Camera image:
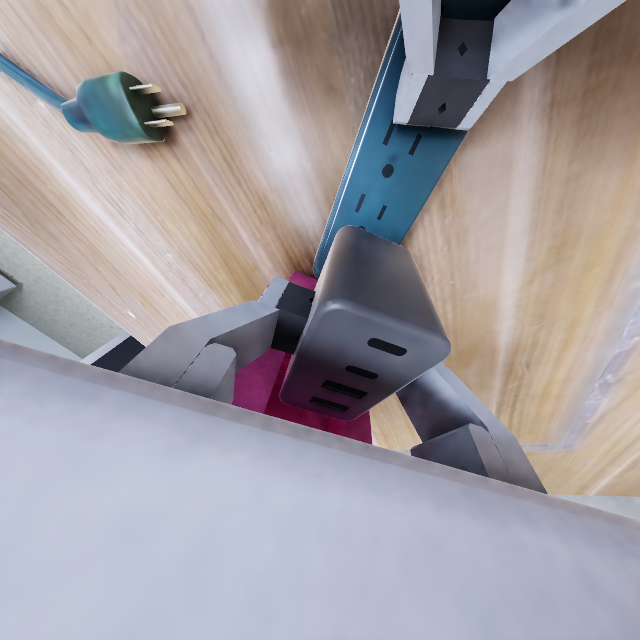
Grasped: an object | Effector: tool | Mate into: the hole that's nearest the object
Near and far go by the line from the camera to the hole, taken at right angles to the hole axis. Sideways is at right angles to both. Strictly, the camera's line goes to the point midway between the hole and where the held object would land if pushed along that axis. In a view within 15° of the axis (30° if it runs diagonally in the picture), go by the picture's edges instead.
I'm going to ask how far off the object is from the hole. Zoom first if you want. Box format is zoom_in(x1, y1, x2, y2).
zoom_in(120, 120, 480, 480)
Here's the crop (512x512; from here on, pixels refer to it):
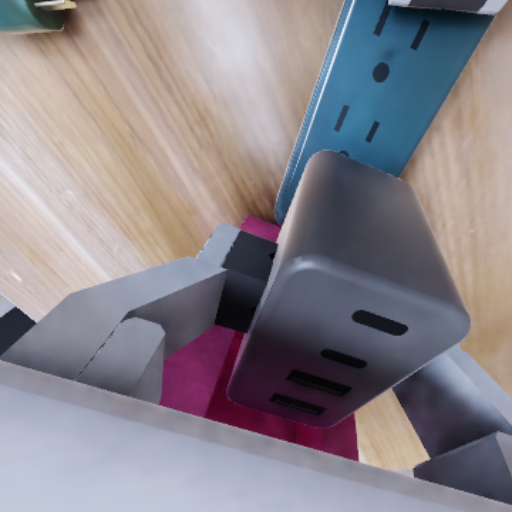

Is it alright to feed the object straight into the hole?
No. Swing the object's tail end 7.7° away from the camera, pivoting on its leading end. Shift the object 2 mm toward the camera. Then slide it straight in.

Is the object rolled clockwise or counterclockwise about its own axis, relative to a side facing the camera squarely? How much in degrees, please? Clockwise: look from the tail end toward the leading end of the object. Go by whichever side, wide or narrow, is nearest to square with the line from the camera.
counterclockwise, 20.1°
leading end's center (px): (287, 348)
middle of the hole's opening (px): (276, 365)
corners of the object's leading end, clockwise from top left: (263, 288), (327, 311), (321, 431), (227, 403)
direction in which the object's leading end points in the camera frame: [-0.32, 0.65, 0.69]
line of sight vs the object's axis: 35.2°
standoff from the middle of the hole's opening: 7 mm
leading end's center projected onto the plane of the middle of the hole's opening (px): (280, 360)
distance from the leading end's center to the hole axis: 2 mm
